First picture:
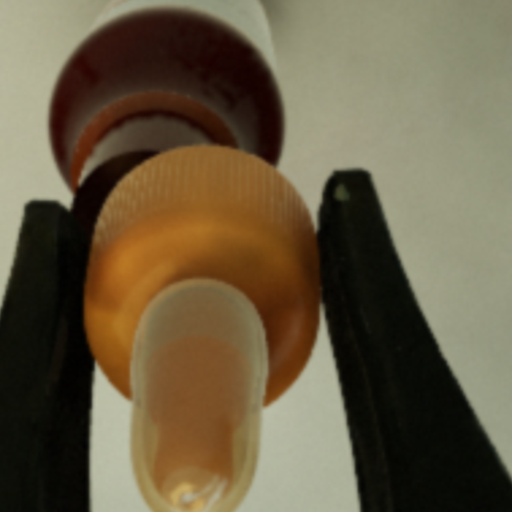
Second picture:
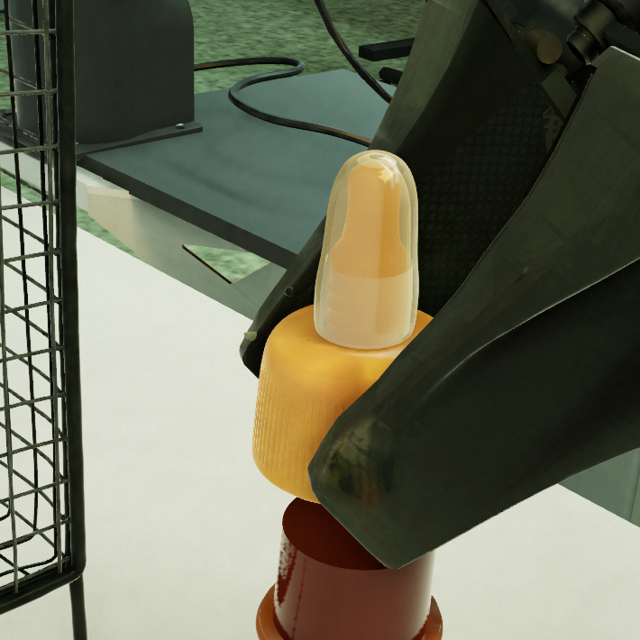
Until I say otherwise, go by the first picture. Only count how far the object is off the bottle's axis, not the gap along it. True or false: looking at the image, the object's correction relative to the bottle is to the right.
False
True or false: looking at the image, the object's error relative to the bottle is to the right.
True
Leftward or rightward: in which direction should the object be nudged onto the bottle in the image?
Leftward
